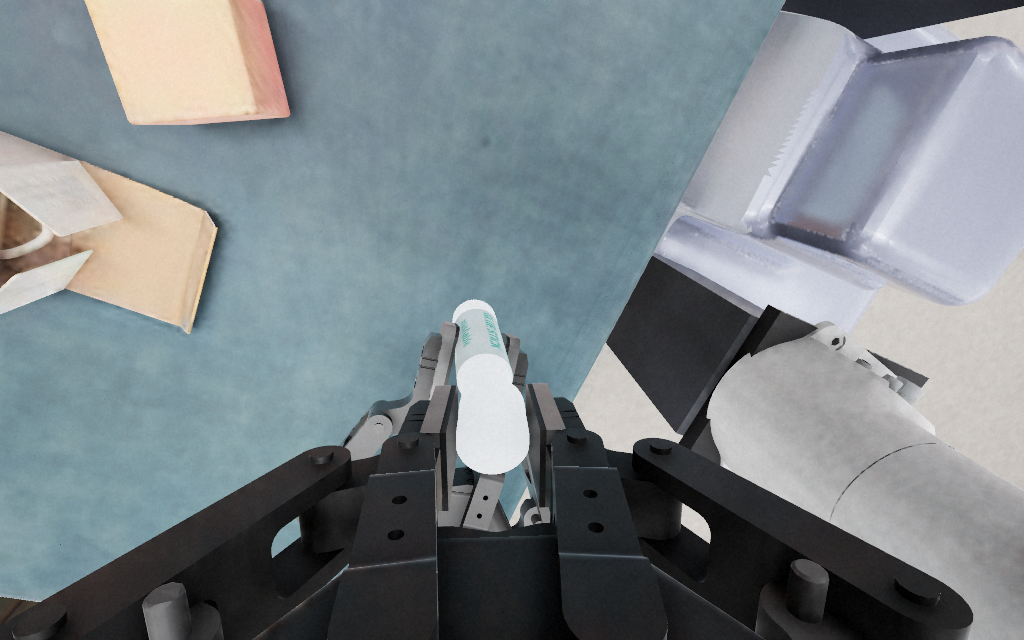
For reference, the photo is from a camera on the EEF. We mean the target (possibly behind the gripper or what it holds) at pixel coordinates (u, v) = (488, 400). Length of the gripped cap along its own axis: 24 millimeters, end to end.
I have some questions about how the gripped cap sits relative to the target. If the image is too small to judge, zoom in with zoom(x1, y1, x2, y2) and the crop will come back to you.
zoom(440, 330, 570, 460)
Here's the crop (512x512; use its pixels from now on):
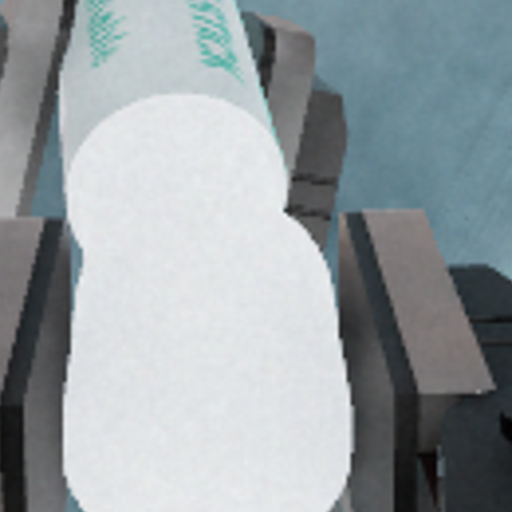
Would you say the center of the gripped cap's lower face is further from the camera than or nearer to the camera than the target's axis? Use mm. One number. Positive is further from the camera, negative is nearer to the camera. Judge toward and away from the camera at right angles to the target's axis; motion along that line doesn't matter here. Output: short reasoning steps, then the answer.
Leading end at (204,306), target at (192,279)
Gap along the axis ≈ 7.7 mm
Pushed straight on, it lands at (196,262)
Its miss has a component of 15.7 px nearer to the camera
Scale that way ≈ 9.01 px/mm
Offset = 15.7 / 9.01 = 1.7 mm
Answer: -1.7
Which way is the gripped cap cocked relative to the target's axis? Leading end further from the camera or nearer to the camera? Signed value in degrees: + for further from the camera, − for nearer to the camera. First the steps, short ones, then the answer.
If it were straight, the gripped cap would be seen about 33° from end-on
It's seen about 27° from end-on
Its tail end leans 33 - 27 = 6° nearer to the camera, so its leading end points further from the camera
Answer: 6
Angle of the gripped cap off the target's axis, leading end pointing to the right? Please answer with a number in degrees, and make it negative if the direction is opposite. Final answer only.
4
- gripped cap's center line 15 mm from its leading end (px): (206,388)
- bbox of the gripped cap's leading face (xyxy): [75, 187, 332, 420]
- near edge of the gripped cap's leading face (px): (184,189)
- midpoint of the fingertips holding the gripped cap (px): (206,357)
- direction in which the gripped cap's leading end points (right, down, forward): [-0.05, -0.28, 0.96]
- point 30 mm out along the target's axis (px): (228,476)
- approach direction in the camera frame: [-0.14, -0.37, 0.92]
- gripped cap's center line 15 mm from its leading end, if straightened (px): (223,403)
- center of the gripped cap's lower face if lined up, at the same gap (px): (200,323)
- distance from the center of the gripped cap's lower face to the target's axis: 1.9 mm
